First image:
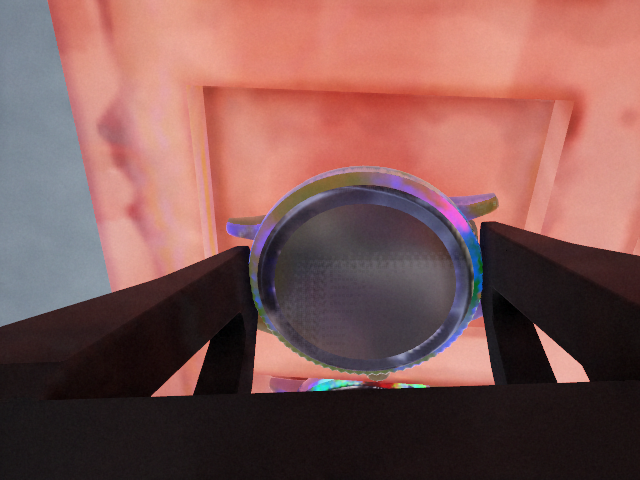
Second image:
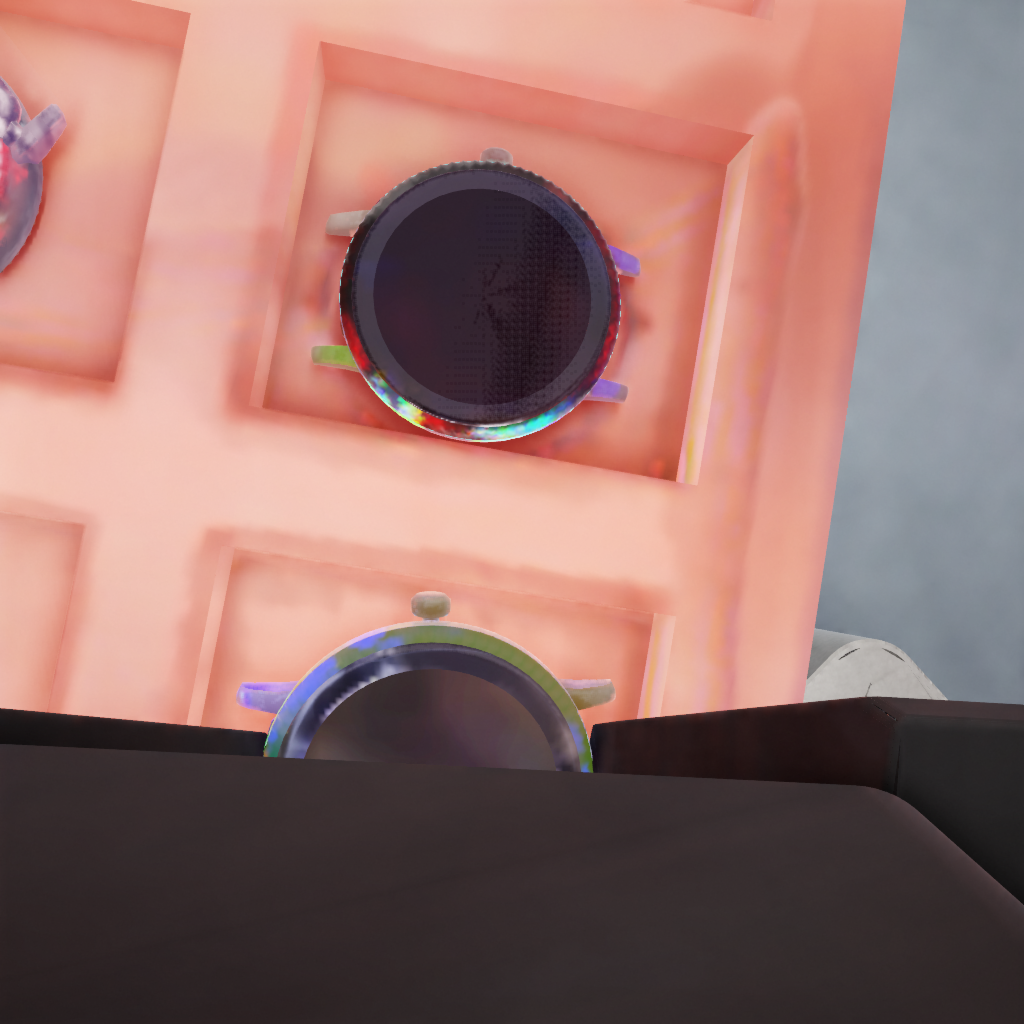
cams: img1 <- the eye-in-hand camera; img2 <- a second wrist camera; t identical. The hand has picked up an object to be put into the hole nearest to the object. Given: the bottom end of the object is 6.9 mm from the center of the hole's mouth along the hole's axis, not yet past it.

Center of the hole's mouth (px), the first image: [368, 220]
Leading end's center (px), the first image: [365, 256]
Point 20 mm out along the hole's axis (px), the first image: [365, 288]
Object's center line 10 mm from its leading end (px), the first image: [364, 283]
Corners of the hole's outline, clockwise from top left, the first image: [181, 83], [575, 99], [518, 330], [210, 312]
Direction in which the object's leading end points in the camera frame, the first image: [0.08, -0.46, 0.88]
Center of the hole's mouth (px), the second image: [421, 772]
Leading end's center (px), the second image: [428, 758]
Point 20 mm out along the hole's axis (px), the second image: [426, 809]
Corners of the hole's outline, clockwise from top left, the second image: [217, 541], [676, 615], [619, 995], [143, 943]
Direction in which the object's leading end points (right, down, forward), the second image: [-0.10, -0.15, 0.98]
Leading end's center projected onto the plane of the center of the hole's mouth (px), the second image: [426, 748]
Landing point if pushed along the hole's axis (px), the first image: [366, 234]

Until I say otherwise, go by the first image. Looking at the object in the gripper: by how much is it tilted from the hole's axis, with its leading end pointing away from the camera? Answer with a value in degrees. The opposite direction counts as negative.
11.1

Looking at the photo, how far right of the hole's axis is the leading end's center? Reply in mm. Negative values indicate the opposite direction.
-0.2

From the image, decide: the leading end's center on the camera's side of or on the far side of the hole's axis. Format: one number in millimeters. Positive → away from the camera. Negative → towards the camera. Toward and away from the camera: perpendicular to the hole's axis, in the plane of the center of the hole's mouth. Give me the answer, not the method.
3.5

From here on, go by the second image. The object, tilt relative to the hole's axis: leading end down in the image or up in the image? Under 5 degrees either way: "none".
Up
